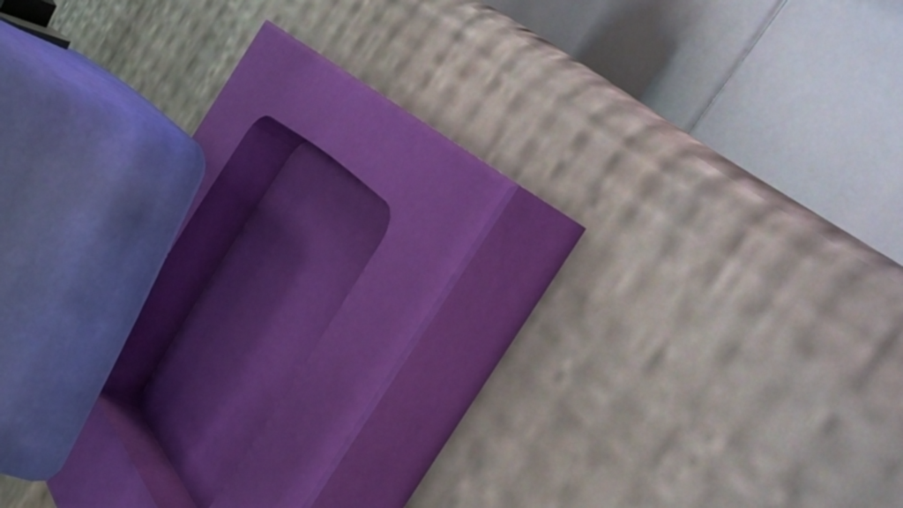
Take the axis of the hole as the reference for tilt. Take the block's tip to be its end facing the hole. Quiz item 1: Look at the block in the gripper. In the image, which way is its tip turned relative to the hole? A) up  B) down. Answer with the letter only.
A
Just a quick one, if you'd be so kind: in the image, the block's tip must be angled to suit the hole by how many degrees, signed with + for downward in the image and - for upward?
+8°
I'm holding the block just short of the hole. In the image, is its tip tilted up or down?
Up
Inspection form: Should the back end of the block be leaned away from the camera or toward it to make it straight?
The back end should be leaned 5° away from the camera.
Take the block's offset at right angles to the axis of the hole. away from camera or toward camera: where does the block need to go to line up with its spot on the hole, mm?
toward camera, 21.3 mm
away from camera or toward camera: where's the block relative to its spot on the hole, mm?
away from camera, 21.3 mm
